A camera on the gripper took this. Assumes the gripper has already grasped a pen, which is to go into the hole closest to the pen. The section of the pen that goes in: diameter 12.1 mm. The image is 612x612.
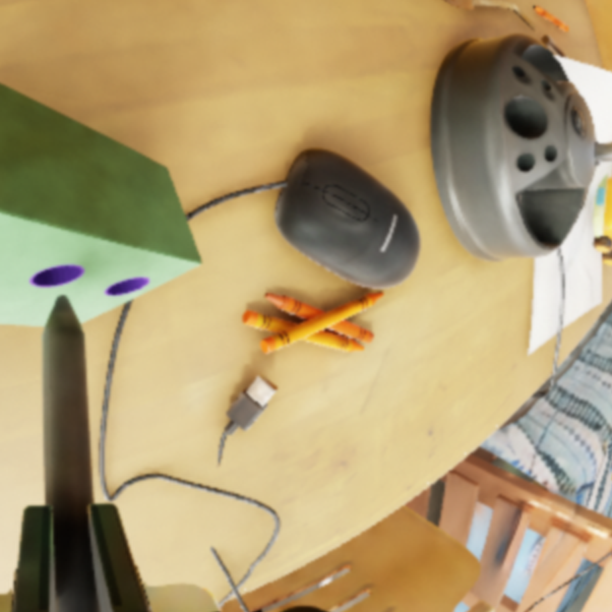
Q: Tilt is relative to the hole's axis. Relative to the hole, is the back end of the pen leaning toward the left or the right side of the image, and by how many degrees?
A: Toward the left side, 10 degrees
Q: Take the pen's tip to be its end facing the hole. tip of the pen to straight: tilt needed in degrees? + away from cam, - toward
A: -9°
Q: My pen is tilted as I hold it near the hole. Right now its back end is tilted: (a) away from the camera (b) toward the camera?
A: b
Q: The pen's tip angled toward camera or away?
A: away
